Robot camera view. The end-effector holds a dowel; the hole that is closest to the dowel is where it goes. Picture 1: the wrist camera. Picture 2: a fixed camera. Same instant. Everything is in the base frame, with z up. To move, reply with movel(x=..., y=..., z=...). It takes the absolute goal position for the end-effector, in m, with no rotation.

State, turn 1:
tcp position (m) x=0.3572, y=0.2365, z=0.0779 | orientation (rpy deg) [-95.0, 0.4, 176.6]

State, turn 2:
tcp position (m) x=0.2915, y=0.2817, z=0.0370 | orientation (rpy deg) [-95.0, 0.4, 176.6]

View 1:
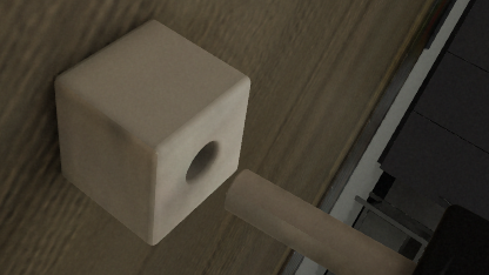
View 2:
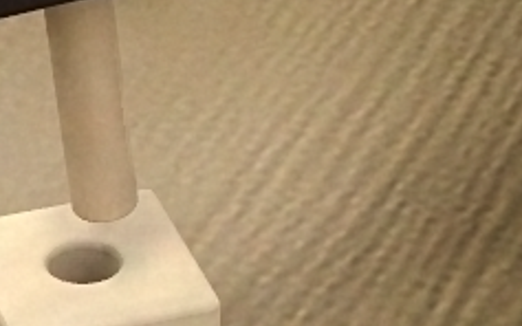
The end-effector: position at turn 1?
x=0.3572, y=0.2365, z=0.0779
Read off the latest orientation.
[-95.0, 0.4, 176.6]
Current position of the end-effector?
x=0.2915, y=0.2817, z=0.0370
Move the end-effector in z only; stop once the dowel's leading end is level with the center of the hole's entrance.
movel(x=0.2915, y=0.2817, z=0.0272)
